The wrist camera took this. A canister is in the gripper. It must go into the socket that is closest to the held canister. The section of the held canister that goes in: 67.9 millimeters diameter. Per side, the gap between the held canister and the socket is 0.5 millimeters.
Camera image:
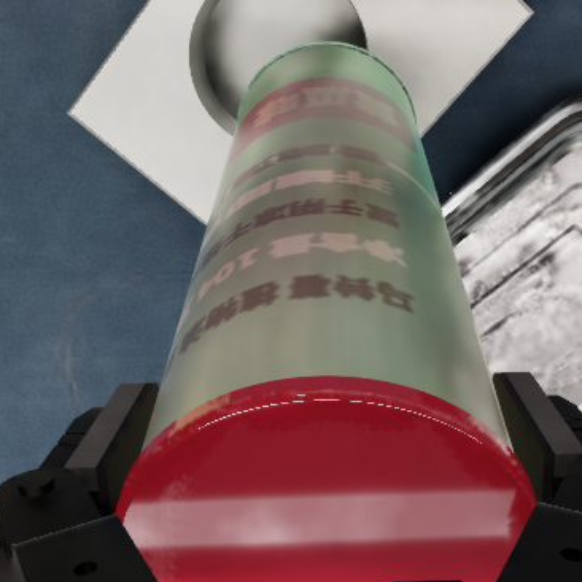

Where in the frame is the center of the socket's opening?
(278, 60)
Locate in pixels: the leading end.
(326, 133)
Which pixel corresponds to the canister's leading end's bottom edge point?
(326, 214)
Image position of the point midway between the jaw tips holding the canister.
(326, 420)
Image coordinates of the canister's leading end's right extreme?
(416, 132)
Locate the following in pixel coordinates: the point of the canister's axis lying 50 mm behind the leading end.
(326, 186)
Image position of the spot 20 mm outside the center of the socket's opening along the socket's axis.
(274, 63)
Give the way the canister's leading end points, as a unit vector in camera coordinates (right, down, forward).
[0.00, -0.53, 0.85]
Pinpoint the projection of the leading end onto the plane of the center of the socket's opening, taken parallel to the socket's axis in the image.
(327, 128)
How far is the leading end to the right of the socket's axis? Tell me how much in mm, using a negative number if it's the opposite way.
19
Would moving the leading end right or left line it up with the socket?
Left
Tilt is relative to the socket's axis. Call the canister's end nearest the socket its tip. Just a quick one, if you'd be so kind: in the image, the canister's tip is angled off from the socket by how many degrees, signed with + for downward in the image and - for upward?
-12°
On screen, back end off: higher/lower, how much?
Lower, 12°
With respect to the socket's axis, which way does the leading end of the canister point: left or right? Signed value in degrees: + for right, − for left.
-1
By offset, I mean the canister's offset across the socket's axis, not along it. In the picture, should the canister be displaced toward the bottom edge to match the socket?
No
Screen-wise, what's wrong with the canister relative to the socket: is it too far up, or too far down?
It's too far down on the screen.
